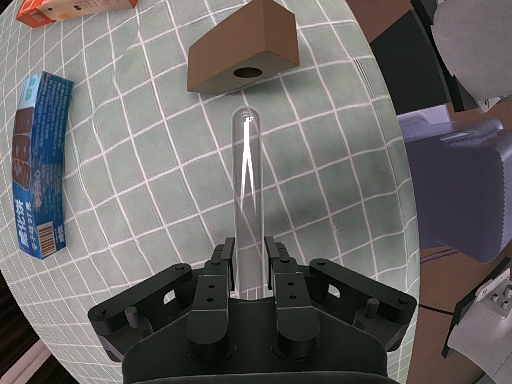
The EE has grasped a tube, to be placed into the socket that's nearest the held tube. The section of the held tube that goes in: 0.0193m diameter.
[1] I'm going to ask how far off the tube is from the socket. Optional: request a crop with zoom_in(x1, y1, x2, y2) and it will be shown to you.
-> zoom_in(150, 10, 360, 220)
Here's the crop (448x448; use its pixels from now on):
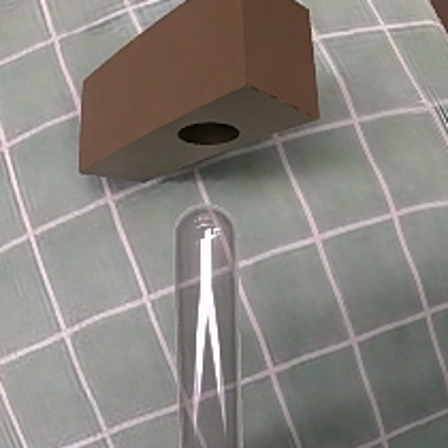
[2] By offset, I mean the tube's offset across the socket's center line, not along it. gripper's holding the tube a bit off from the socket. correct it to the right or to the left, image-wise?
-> to the right
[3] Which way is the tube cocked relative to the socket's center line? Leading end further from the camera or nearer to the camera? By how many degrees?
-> 0 degrees
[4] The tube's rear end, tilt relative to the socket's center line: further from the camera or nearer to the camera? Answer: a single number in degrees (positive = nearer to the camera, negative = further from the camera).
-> 0
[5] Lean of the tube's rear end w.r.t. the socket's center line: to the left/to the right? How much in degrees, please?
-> 0 degrees
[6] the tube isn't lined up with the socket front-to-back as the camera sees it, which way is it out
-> forward, toward the camera
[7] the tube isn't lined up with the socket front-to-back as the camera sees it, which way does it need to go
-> back, away from the camera
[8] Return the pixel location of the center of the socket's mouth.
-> (208, 134)
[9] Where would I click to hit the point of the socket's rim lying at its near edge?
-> (208, 122)
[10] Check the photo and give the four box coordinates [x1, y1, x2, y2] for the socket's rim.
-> [177, 122, 240, 145]
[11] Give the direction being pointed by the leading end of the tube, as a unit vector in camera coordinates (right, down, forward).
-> [-0.02, -0.99, -0.15]
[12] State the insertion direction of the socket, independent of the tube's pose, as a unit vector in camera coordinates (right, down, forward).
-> [-0.03, -0.99, -0.15]
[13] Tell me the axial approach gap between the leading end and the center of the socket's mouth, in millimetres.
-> 25.3 mm
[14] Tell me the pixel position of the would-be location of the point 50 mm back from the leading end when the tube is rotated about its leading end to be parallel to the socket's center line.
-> (208, 368)
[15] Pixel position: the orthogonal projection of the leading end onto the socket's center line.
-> (210, 208)
